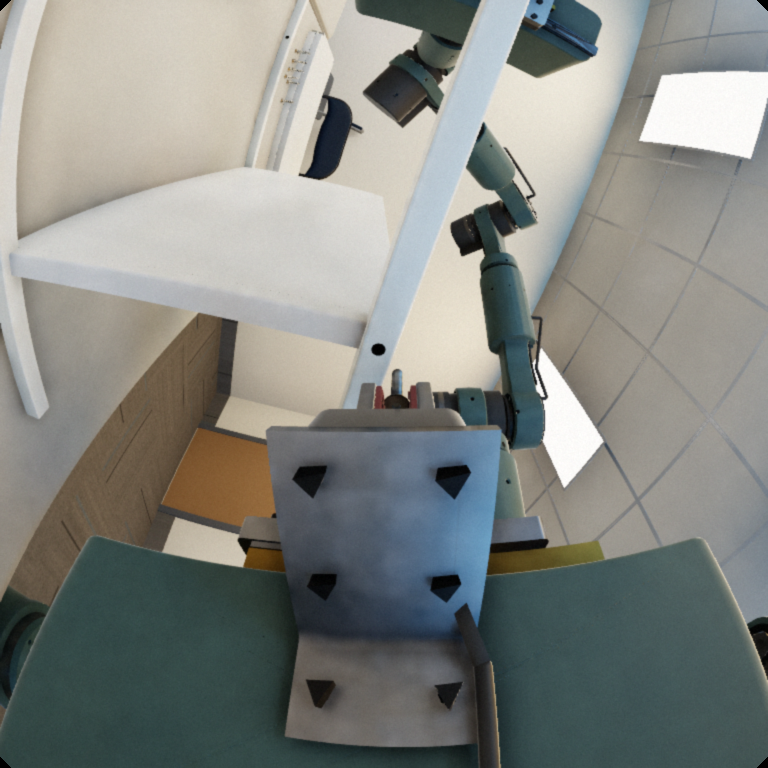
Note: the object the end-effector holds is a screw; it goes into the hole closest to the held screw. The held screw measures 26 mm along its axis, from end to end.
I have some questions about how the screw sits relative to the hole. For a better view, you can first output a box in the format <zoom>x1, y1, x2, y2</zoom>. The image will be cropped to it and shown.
<zoom>320, 320, 450, 450</zoom>
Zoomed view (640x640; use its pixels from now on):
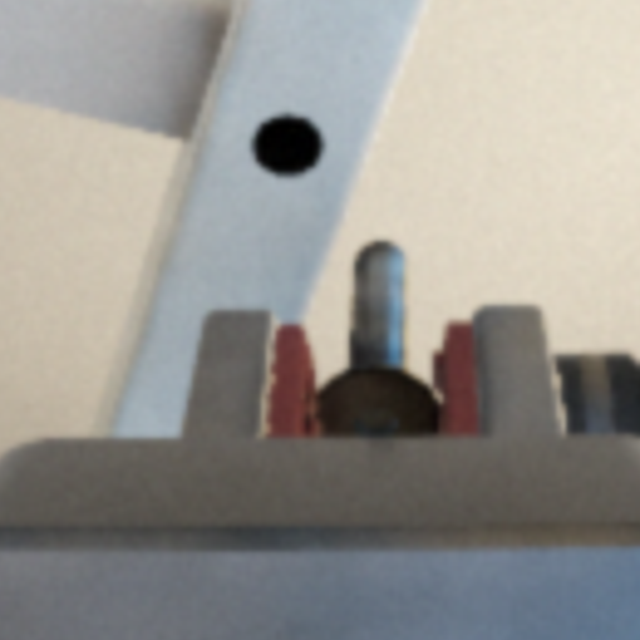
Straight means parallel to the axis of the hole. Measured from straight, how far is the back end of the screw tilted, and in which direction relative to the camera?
5°, toward the camera
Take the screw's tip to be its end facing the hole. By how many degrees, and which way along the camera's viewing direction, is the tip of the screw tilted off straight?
5° away from the camera
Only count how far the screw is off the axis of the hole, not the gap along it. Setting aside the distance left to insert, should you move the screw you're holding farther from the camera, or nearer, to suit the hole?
Nearer
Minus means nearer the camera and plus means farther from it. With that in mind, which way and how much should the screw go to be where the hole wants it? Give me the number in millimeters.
-8.3 mm
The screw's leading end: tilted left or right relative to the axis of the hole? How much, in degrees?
right, 3 degrees
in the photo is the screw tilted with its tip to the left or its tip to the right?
right
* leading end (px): [380, 261]
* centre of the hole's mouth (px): [287, 146]
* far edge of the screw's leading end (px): [381, 284]
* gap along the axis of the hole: 6.9 mm
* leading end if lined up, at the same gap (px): [288, 186]
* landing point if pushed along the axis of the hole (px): [377, 218]
